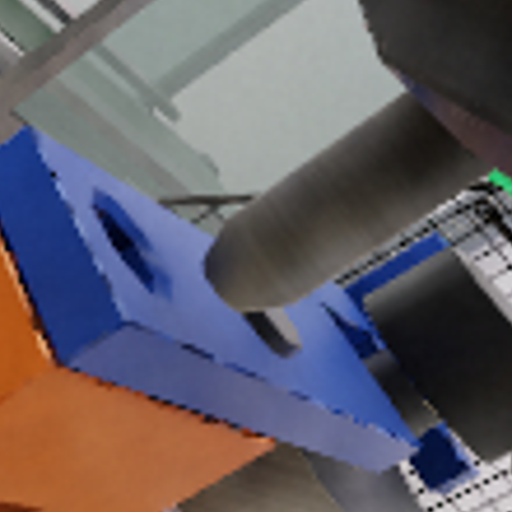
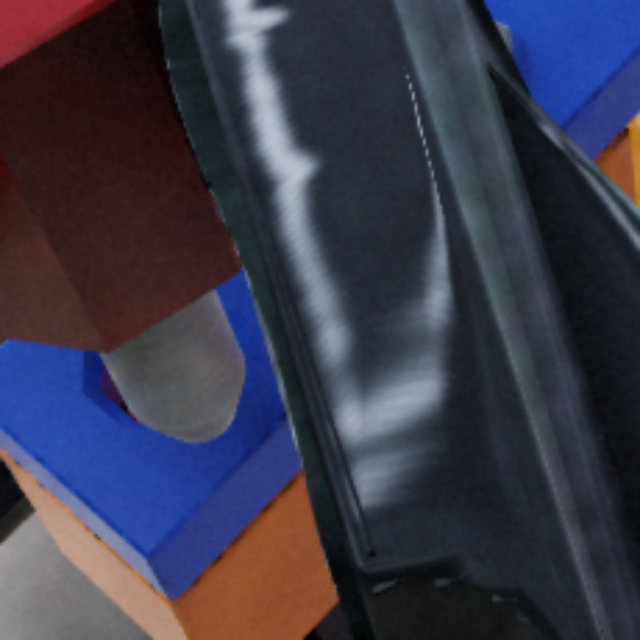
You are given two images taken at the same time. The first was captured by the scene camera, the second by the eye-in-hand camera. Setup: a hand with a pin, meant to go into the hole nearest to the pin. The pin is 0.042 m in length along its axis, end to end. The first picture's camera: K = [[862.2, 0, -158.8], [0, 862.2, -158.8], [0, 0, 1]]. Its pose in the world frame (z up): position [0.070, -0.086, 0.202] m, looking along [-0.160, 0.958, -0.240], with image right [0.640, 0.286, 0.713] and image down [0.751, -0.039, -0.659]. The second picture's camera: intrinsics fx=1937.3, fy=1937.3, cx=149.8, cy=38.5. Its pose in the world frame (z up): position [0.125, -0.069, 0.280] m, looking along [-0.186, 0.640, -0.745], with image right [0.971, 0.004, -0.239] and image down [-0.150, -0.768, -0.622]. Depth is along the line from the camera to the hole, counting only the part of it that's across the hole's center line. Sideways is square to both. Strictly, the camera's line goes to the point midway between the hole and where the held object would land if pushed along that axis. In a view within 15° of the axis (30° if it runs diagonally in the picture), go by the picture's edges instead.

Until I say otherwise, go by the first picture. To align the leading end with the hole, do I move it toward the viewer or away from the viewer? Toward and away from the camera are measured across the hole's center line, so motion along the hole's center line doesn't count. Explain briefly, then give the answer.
The first picture: leading end at (218, 288), hole at (131, 243)
The second picture: leading end at (200, 412), hole at (163, 354)
Let g be the gap along the axis, d the offset away from the first picture's camera, and s the offset downward in the first picture
s ≈ 6.0 mm
In the first picture it looks 3.6 mm out along the axis: 0.96 g + 0.27 d - 0.01 s = 3.6
In the second picture it looks 0.5 mm across the axis (right is positive): 0.71 d + 0.71 s = 0.5
Solving: g = 5.3 mm, d = -5.3 mm
Answer: Away
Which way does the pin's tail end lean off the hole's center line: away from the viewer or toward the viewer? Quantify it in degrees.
0°
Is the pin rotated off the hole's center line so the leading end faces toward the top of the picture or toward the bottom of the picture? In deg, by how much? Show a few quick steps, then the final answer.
Leading end at (218, 288)
10 mm back along its center line: (326, 214)
If it were straight, that would be at (328, 216)
The difference has a component of 3.3 px toward the top of the picture
At about 16.18 px/mm, that's 3.3 / 16.18 = 0.2 mm
Its tail end leans asin(0.2 / 10) = 1° that way, so its leading end points toward the bottom of the picture
Answer: Down, 1°
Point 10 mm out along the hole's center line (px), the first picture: (224, 178)
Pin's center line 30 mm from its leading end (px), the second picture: (45, 90)
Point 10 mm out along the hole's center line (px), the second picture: (122, 267)
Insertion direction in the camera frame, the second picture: [0.24, 0.62, 0.75]
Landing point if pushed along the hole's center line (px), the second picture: (220, 454)
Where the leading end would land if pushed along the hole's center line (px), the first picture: (164, 323)
